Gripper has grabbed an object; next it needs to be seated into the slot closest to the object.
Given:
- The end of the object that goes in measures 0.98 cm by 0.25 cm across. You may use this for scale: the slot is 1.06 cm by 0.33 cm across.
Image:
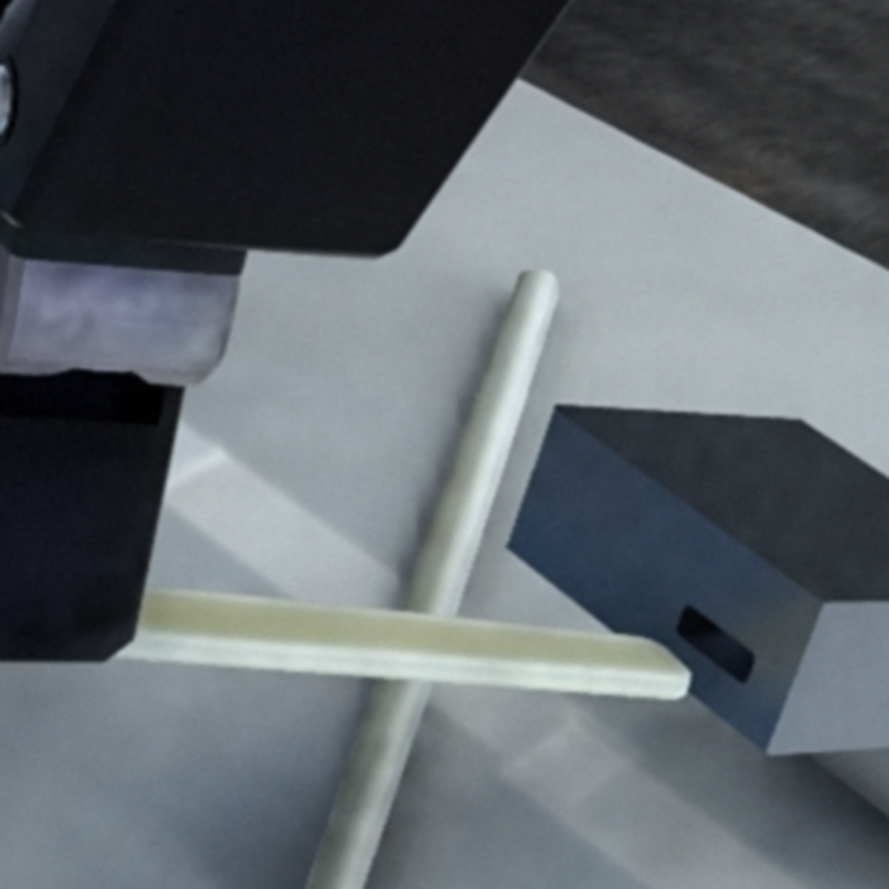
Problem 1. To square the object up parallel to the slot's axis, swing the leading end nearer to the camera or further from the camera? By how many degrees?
10.5° further
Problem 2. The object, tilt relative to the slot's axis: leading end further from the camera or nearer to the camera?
nearer
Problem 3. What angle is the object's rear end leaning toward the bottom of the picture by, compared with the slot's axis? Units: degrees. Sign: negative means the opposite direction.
-5.8
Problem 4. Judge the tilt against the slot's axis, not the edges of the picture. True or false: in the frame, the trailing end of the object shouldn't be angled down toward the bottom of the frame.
False
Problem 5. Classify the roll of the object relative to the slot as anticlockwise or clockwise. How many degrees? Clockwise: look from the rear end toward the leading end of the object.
2.0° anticlockwise
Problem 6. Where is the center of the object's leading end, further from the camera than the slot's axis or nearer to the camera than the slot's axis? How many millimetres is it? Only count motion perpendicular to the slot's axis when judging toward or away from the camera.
1.2 mm further
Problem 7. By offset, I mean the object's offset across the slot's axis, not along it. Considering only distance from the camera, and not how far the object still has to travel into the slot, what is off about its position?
It is too far from the camera
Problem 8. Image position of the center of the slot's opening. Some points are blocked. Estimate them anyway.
(715, 643)
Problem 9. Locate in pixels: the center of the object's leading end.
(675, 669)
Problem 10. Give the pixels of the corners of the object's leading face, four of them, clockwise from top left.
(658, 637), (701, 678), (693, 702), (650, 660)
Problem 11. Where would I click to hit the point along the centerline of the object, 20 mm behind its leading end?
(489, 652)
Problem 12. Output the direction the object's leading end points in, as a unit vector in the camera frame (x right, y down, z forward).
[0.82, 0.10, 0.56]
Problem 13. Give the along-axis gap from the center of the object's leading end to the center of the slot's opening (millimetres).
4.1
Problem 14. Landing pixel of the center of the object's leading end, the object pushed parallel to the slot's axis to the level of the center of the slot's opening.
(706, 668)
